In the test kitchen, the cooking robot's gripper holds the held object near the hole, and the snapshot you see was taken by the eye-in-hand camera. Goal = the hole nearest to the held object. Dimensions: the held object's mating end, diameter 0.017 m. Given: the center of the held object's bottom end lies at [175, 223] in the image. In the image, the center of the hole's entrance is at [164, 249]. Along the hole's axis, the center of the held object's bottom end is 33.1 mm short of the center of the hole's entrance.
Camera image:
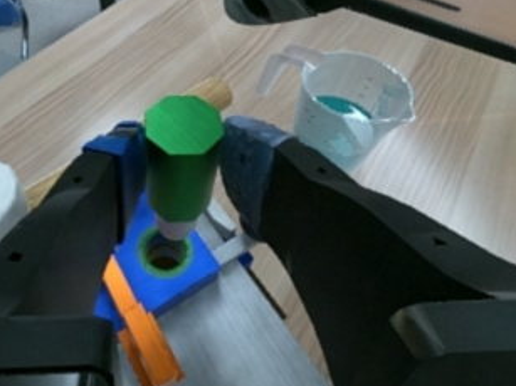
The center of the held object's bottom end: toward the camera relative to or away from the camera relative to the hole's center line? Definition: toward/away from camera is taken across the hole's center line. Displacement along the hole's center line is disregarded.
Toward

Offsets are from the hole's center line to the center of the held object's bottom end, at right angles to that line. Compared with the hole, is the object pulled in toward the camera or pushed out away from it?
Pulled in
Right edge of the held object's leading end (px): [194, 224]
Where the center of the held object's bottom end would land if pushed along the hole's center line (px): [174, 256]
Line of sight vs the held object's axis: 26°

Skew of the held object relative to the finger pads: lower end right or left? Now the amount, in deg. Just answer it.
0°

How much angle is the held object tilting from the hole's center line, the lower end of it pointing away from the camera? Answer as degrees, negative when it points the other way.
1
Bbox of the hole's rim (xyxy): [144, 229, 185, 270]
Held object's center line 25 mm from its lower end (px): [178, 191]
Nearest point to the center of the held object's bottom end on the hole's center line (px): [164, 215]
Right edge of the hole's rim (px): [185, 250]
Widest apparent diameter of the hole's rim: 42 px
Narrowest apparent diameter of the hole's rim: 40 px

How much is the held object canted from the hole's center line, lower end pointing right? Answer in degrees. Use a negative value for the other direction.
-1
